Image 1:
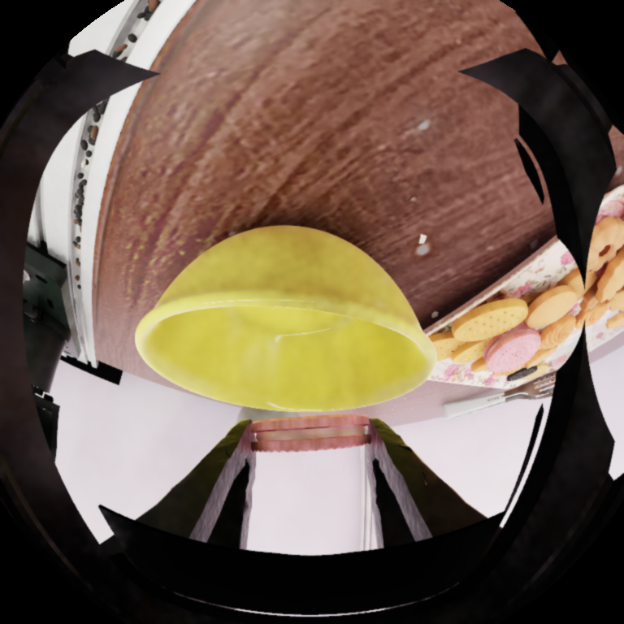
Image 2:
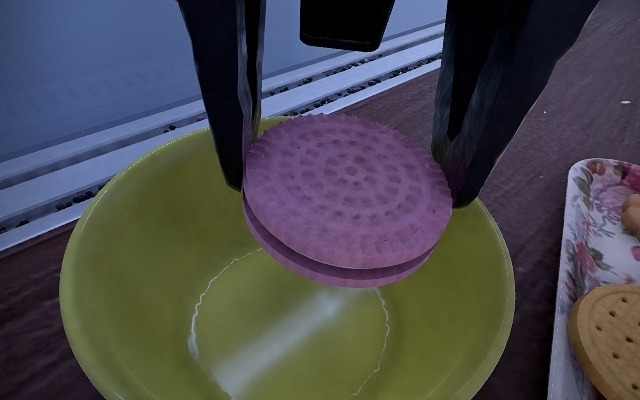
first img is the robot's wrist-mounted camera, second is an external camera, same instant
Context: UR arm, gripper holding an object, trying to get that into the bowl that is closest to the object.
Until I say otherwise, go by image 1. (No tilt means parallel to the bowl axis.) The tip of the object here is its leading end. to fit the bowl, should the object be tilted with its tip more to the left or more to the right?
right
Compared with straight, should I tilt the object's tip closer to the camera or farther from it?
Farther from the camera.
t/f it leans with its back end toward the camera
false
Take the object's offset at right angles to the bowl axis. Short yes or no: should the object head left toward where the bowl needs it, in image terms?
Yes
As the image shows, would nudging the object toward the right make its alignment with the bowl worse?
Yes
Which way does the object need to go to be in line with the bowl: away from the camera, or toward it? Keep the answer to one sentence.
It needs to go toward the camera.
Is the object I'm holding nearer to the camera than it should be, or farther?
It's farther than it should be.
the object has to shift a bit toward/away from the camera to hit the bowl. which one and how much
toward, 5.9 mm
